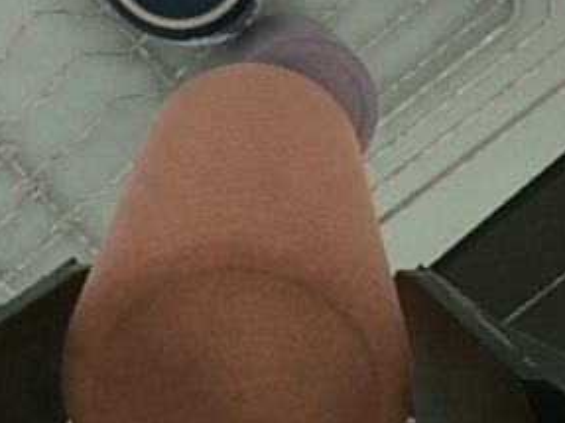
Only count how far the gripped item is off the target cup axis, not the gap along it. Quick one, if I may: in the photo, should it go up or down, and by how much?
Up, 21.7 mm
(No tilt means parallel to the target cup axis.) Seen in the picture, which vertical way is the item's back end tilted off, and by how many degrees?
Down, 4°
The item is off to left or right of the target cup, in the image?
Left
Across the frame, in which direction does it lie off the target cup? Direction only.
left
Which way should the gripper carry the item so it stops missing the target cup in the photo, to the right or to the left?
It should carry it to the right.
